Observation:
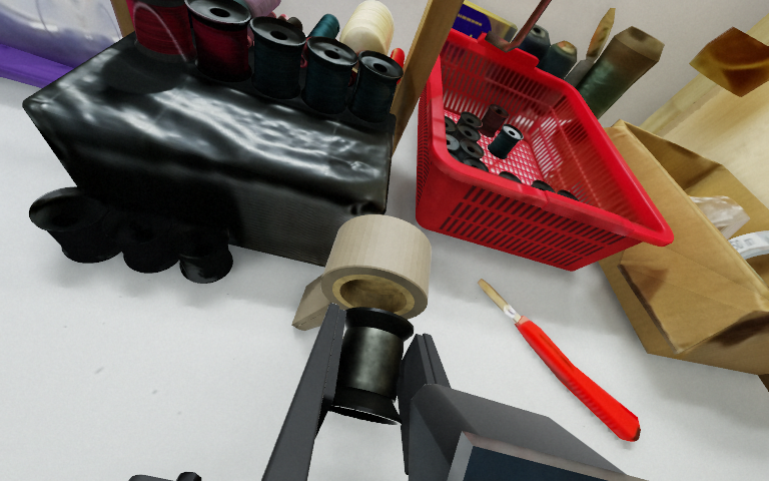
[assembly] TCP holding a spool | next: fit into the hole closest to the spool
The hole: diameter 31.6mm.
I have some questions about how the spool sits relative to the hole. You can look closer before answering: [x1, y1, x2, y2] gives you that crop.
[270, 200, 510, 440]
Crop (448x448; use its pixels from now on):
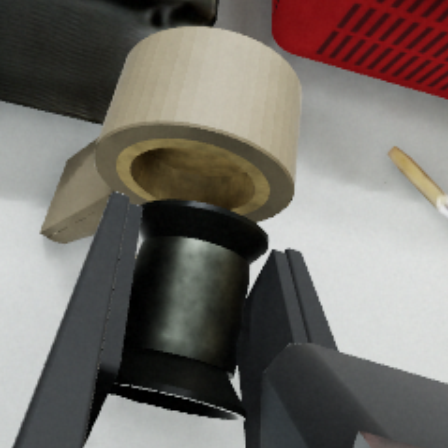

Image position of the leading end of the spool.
x=200, y=230

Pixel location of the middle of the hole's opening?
x=191, y=181

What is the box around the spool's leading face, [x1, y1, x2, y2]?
[133, 199, 269, 256]

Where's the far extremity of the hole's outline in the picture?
x=187, y=208

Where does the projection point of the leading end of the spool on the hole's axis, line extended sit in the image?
x=180, y=235

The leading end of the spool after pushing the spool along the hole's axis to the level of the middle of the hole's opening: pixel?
x=211, y=175

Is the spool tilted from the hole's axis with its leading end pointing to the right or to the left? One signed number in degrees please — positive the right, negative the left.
1.0

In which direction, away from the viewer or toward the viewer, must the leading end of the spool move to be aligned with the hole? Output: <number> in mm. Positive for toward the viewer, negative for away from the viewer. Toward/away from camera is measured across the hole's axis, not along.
-5.4

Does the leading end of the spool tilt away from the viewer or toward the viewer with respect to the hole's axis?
toward

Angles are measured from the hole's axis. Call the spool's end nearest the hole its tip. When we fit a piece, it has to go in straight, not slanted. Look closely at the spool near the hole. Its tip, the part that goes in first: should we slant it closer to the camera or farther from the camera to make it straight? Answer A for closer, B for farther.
B
